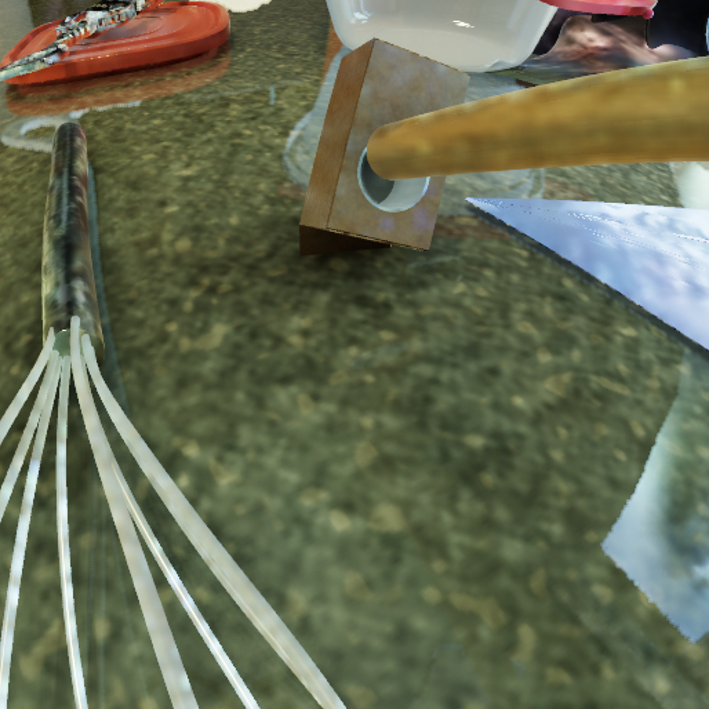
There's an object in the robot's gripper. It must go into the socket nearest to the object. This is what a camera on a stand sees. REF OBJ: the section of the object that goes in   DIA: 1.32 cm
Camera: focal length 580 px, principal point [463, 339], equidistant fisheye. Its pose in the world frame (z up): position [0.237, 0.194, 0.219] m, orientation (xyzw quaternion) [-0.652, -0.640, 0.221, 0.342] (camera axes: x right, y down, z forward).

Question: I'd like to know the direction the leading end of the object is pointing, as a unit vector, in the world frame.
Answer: [-0.77, -0.42, -0.47]
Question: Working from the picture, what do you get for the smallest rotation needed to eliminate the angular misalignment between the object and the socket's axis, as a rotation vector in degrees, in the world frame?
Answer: [1, 1, -2]
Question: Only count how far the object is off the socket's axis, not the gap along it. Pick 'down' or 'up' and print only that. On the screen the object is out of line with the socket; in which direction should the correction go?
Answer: down
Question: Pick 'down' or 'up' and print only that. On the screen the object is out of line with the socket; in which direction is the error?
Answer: up
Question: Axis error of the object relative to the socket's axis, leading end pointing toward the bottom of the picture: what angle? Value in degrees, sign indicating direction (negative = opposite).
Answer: 0
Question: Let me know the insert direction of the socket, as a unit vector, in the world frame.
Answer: [-0.79, -0.38, -0.47]
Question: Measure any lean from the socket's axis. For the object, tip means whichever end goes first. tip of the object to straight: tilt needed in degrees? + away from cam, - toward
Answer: +2°
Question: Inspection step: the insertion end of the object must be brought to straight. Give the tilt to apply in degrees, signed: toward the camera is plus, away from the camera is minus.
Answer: -2°
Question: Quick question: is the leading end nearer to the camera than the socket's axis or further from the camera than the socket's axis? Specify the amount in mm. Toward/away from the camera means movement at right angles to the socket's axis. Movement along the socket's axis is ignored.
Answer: nearer, 5.8 mm
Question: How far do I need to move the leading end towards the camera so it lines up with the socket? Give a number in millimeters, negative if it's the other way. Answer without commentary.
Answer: -5.8
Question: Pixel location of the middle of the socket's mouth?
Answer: [394, 172]
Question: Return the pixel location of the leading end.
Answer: [389, 152]
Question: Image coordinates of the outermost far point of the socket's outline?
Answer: [427, 168]
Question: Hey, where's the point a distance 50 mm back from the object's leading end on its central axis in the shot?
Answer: [529, 132]
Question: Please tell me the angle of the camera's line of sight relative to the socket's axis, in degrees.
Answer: 24°
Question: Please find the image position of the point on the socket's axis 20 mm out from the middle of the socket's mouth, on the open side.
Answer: [431, 169]
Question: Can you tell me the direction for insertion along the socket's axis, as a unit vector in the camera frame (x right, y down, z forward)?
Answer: [-0.51, -0.22, 0.83]
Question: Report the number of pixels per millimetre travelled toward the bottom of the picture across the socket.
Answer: 3.9
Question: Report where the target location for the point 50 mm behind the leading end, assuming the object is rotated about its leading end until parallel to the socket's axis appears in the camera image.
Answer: [519, 134]
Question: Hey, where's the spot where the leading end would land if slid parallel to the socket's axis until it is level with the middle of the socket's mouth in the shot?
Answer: [371, 155]
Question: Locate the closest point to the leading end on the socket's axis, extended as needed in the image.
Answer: [414, 170]
